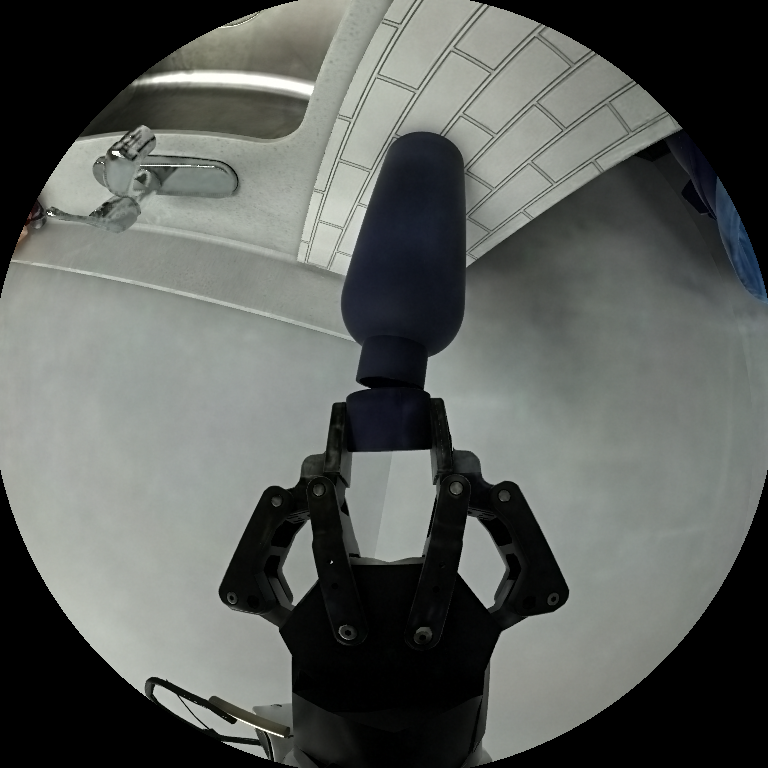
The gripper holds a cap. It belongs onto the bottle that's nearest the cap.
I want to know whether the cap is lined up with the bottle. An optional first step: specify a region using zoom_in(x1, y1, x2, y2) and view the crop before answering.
zoom_in(310, 340, 460, 490)
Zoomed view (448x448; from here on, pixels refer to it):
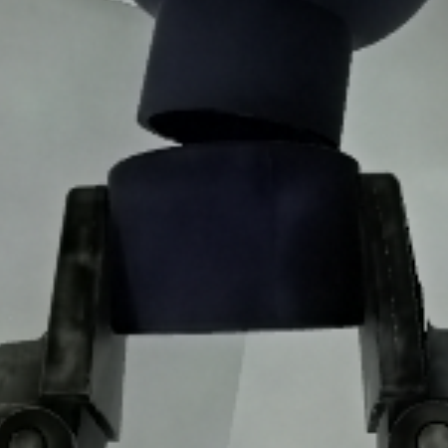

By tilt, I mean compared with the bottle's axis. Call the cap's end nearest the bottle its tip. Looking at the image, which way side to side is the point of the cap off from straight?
Left

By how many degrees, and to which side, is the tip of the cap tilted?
11° to the left

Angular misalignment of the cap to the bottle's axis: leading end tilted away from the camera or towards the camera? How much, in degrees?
Away, 2 degrees

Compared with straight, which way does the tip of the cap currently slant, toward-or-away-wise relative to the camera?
Away from the camera

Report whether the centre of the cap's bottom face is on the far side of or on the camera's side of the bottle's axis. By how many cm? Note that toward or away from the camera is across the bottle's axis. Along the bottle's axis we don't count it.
Unclear from this view: probably between 0.70 cm to the camera's side and 0.40 cm to the far side. A closer look or another angle would help.

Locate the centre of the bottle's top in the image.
(237, 137)

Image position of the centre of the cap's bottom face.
(233, 169)

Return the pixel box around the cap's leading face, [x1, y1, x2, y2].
[107, 138, 359, 192]

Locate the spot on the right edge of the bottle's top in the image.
(339, 154)

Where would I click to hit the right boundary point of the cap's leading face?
(357, 166)

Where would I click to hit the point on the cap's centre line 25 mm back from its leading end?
(238, 318)

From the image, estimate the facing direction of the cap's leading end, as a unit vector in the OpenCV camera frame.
[-0.03, -0.97, 0.26]

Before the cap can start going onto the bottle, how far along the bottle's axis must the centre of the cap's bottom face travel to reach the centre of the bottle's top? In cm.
0.68 cm

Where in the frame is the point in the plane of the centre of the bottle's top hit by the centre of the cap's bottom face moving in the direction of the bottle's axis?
(240, 130)
